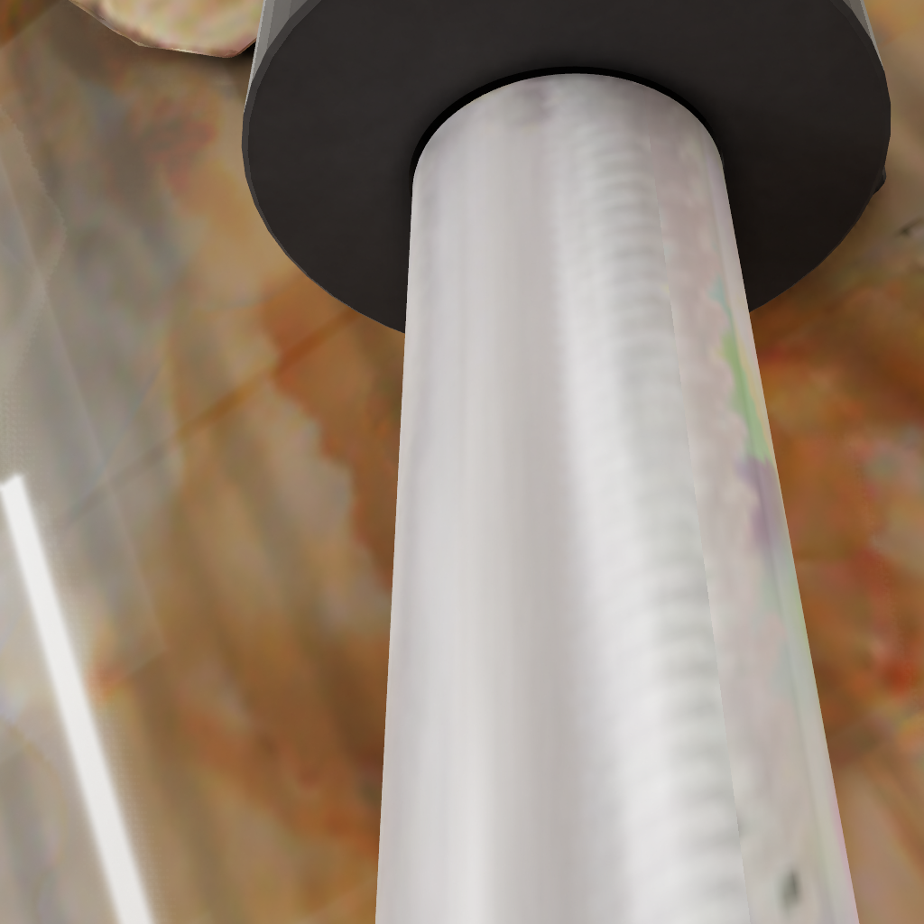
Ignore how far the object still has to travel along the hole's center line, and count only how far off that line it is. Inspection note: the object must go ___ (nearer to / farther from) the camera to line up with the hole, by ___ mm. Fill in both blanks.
Farther from, 1.9 mm
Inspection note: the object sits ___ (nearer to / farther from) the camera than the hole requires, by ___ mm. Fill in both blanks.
Nearer to, 1.9 mm
